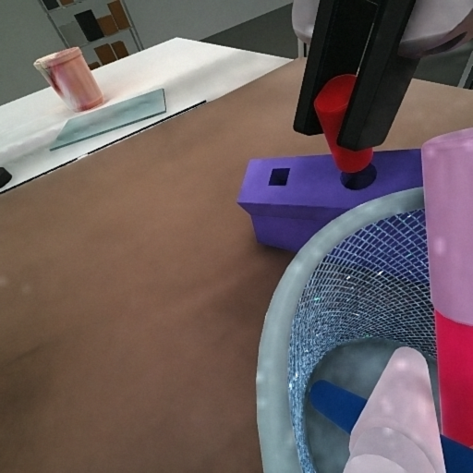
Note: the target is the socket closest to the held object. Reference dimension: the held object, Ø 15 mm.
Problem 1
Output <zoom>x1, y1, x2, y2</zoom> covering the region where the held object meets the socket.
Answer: <zoom>283, 40, 473, 230</zoom>
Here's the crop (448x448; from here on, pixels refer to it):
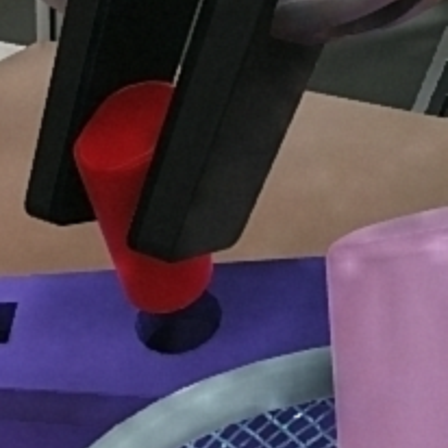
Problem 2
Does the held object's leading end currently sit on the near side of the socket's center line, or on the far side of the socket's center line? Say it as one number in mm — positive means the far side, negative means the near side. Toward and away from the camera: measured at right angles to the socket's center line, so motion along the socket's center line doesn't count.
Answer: -1.6
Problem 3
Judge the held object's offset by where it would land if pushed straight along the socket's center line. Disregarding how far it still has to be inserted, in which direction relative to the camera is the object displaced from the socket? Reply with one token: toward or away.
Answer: toward
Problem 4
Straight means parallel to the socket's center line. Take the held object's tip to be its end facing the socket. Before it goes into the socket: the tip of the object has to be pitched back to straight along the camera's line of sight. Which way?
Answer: Toward the lens
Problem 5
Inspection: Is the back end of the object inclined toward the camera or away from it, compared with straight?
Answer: The back end is inclined 3° toward the camera.
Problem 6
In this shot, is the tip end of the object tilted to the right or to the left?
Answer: It's tilted to the right.
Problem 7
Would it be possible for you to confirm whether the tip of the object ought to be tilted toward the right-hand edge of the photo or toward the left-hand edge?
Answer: It ought to be tilted toward the left-hand edge.
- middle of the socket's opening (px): (177, 319)
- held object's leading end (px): (167, 281)
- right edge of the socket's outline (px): (221, 308)
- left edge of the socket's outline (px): (135, 329)
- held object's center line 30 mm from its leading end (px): (140, 173)
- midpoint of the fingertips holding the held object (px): (128, 226)
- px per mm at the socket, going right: 5.3
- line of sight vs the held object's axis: 33°
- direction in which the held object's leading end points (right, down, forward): [0.52, 0.28, 0.81]
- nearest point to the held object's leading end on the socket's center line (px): (169, 273)
